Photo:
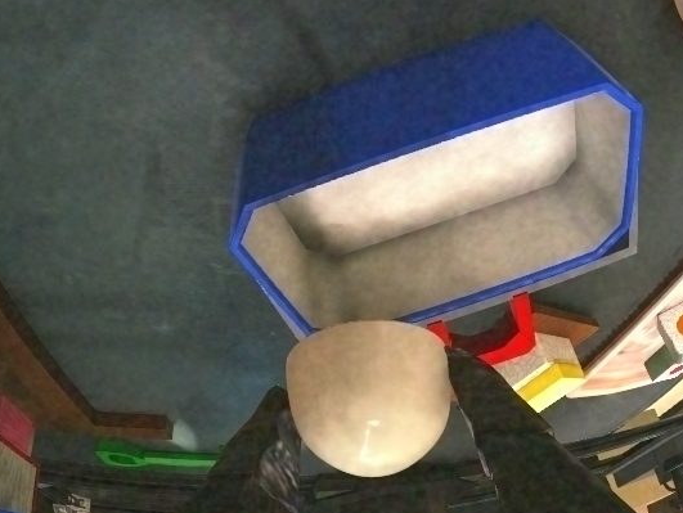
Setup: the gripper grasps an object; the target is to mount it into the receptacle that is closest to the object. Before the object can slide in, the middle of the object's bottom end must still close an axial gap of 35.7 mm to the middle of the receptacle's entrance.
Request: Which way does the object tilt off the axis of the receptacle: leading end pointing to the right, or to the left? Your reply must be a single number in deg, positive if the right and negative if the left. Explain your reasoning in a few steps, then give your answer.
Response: Leading end at [366, 360]
20 mm back along its center line: [374, 437]
If it were straight, that would be at [379, 437]
The difference has a component of 5.0 px to the left
At about 4.47 px/mm, that's 5.0 / 4.47 = 1.1 mm
Its back end leans asin(1.1 / 20) = 3° that way, so its leading end points to the right
So: +3
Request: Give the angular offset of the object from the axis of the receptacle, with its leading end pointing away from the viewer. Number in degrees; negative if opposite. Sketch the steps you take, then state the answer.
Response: Leading end at [366, 360]
20 mm back along its center line: [374, 437]
If it were straight, that would be at [379, 437]
The difference has a component of 0.8 px toward the viewer
At about 1.58 px/mm, that's 0.8 / 1.58 = 0.5 mm
Its back end leans asin(0.5 / 20) = 1° that way, so its leading end points away from the viewer
So: +1
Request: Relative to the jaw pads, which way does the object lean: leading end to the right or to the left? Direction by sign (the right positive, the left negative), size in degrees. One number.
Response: 0
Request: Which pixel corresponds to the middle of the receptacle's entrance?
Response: [457, 237]
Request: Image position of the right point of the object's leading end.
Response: [446, 345]
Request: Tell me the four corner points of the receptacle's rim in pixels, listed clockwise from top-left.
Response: [219, 223], [637, 81], [622, 245], [322, 345]
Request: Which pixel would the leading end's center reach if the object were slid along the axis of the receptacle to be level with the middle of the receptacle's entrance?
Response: [350, 251]
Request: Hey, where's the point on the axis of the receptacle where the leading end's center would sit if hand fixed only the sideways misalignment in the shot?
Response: [493, 339]
